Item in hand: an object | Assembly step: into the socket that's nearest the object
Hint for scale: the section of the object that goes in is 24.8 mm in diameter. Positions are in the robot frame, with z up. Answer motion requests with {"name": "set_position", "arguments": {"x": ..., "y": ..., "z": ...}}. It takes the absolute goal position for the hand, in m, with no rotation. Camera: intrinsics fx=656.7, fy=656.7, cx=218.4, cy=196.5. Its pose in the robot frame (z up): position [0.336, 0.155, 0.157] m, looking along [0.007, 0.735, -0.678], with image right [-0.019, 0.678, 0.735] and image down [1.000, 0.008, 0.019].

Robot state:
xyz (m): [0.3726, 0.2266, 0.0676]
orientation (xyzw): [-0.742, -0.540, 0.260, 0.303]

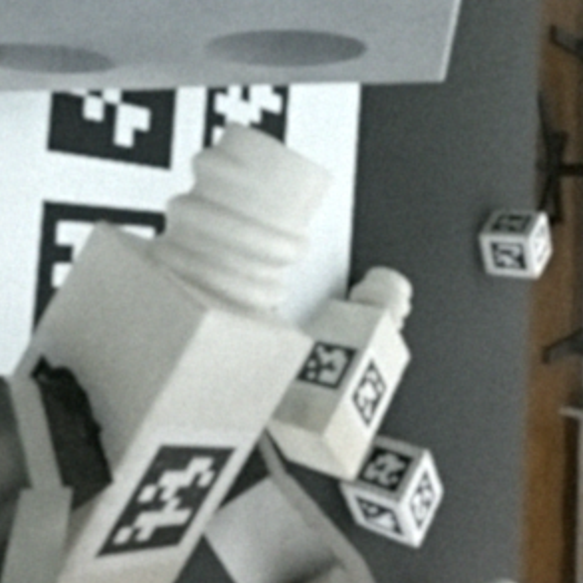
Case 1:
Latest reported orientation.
[-0.742, -0.540, 0.260, 0.303]
